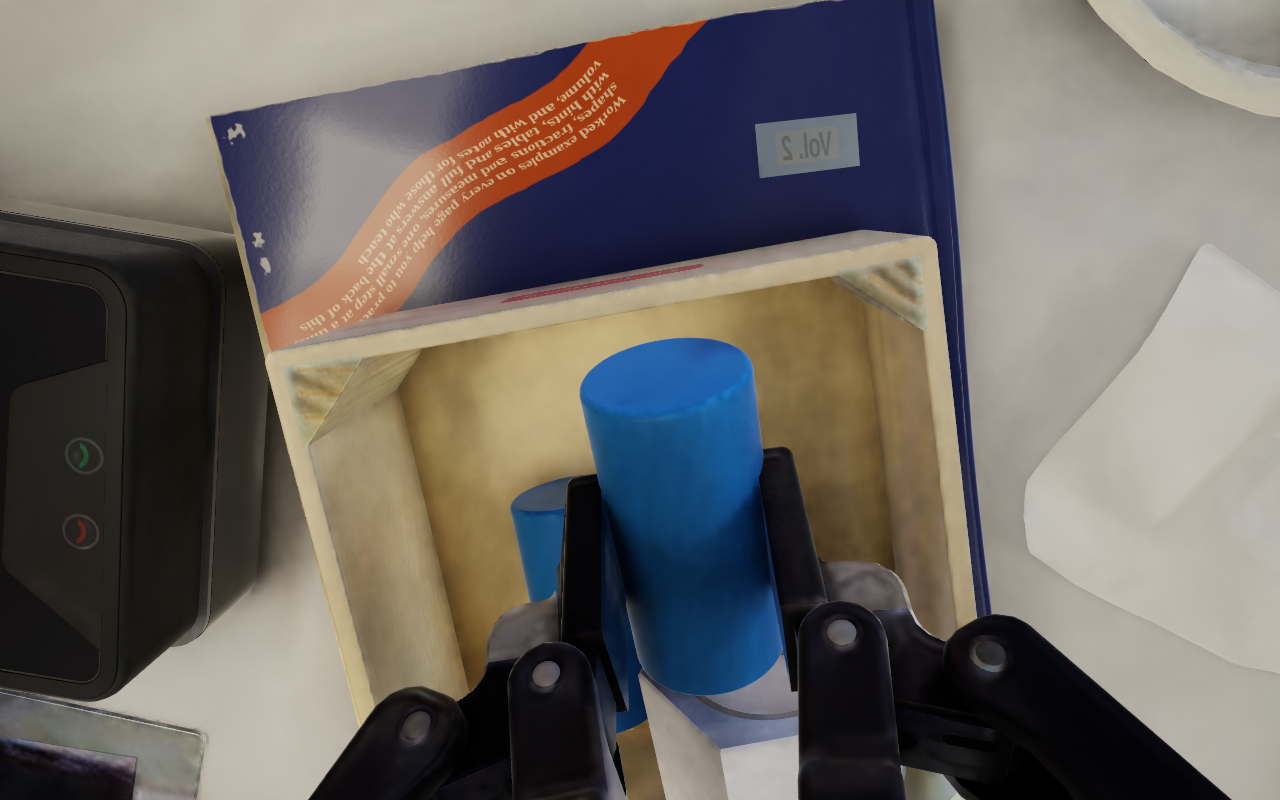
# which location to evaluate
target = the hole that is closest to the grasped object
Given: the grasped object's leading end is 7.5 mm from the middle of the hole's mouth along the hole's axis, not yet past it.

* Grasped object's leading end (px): [710, 642]
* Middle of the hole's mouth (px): [767, 649]
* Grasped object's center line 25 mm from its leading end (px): [693, 540]
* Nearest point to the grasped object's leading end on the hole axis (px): [763, 621]
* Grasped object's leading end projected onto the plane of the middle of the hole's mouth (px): [715, 670]
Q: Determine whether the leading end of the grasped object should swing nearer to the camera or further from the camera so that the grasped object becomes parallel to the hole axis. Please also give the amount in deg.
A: Nearer, 1°
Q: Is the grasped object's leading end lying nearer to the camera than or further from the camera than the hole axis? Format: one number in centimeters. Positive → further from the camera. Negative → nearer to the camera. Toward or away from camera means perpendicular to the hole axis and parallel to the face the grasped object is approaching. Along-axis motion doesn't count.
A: -0.39
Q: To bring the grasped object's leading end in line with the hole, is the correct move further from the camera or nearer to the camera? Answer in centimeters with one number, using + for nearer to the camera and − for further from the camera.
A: -0.39
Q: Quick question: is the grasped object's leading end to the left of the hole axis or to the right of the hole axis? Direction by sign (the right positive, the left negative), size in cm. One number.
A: -1.11
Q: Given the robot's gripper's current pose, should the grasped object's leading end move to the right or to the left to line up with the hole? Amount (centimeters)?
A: Right, 1.11 cm
